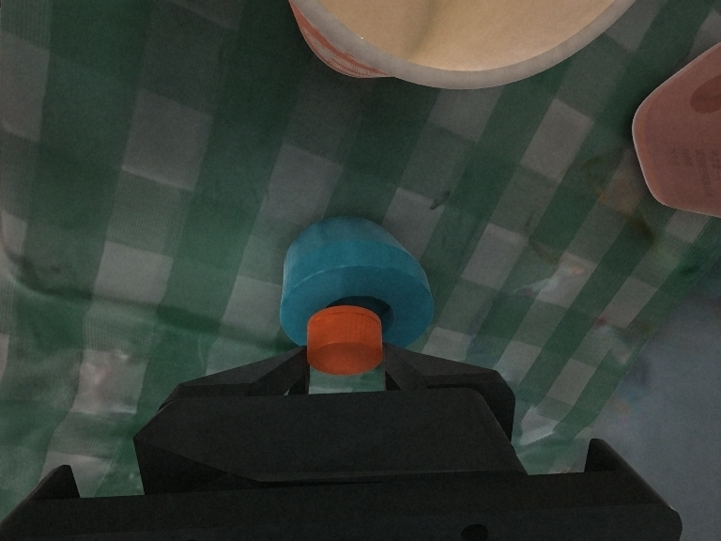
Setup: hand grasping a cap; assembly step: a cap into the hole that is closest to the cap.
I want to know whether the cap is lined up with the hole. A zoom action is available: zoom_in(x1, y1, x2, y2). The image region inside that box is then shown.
zoom_in(250, 220, 440, 410)
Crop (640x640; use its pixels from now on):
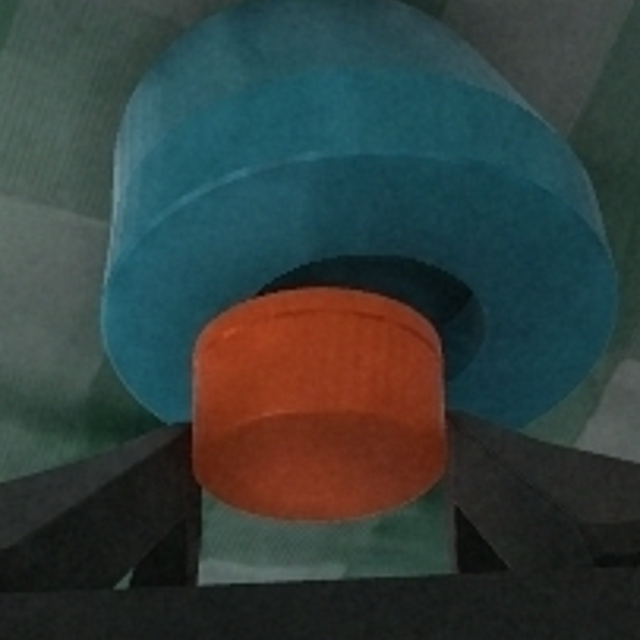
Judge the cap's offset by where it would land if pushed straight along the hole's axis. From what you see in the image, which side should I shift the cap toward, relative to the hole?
The right
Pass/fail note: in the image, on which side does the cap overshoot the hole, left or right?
Left
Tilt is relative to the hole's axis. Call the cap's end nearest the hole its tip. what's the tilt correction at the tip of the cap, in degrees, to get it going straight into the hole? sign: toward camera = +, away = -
-5°
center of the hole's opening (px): [362, 336]
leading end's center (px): [318, 358]
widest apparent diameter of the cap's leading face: 247 px
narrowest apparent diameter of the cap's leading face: 129 px
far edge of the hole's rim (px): [363, 406]
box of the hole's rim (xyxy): [237, 254, 485, 406]
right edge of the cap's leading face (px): [441, 353]
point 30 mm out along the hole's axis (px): [373, 539]
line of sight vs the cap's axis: 59°
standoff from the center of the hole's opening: 3.7 mm
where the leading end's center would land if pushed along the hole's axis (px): [317, 335]
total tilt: 5°
